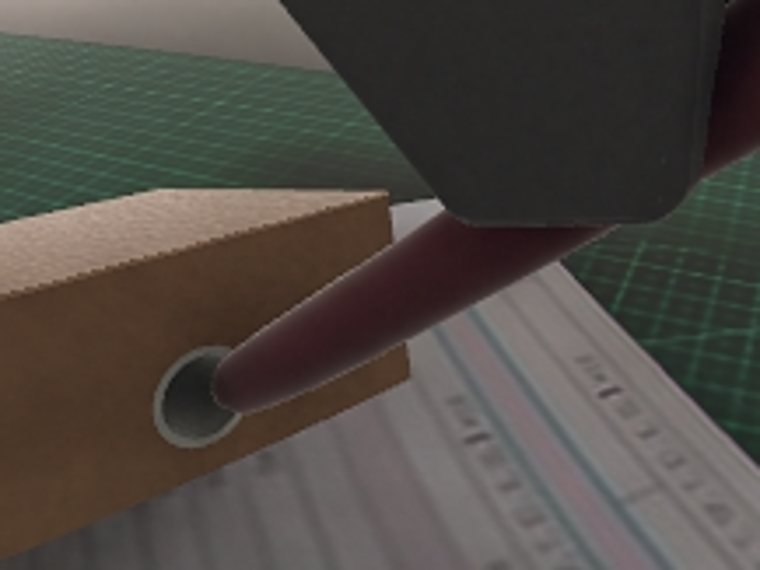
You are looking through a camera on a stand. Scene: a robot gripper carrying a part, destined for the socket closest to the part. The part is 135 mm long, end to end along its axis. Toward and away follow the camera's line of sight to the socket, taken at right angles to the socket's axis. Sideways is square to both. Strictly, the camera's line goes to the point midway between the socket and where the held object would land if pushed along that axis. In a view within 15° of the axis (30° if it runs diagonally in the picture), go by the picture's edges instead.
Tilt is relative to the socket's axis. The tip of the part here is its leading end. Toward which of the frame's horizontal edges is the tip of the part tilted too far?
Toward the bottom edge

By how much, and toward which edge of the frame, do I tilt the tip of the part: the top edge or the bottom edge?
19° toward the top edge

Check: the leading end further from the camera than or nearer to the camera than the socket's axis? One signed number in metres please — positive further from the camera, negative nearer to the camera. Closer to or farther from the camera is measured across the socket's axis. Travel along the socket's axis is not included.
+0.0018

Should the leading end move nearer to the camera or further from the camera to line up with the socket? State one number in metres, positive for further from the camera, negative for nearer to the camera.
-0.0018

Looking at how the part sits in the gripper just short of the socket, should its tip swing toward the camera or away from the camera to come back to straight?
Its tip should swing 19° toward the camera.

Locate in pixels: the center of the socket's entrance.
[204, 396]

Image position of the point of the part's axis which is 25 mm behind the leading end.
[359, 316]

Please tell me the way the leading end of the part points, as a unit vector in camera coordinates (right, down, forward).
[-0.51, 0.43, 0.74]

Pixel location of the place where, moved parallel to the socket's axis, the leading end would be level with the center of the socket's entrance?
[222, 384]

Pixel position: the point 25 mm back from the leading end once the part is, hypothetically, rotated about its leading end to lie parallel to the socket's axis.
[418, 435]
